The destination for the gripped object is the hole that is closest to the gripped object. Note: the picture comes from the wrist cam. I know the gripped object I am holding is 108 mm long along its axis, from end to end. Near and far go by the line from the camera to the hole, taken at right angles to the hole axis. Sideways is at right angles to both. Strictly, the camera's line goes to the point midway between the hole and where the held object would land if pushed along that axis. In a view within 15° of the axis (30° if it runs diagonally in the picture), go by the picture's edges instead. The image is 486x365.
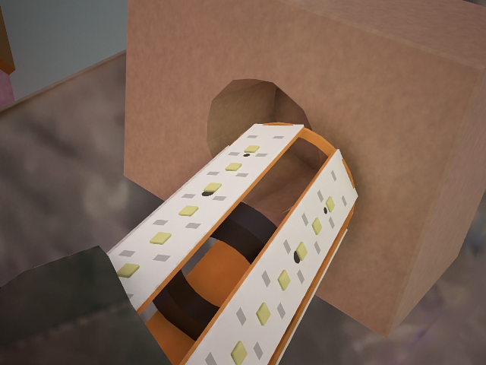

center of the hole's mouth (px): (259, 147)
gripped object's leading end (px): (286, 188)
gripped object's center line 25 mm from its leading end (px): (251, 233)
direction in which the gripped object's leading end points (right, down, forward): [0.40, -0.42, 0.81]
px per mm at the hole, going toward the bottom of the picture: 3.4
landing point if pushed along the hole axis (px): (301, 179)
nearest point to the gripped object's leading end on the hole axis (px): (242, 156)

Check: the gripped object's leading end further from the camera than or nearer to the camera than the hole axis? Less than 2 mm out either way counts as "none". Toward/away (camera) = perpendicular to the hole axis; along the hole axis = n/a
nearer

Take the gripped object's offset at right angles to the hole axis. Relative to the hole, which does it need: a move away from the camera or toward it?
away

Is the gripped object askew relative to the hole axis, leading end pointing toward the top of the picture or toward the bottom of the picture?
up

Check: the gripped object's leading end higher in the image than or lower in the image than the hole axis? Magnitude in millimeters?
14.0 mm lower

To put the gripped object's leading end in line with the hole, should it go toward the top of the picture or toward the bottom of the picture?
up

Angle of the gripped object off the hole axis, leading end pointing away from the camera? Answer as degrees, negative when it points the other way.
12

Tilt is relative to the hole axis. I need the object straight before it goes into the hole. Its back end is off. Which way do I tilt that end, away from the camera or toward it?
Away from the camera.
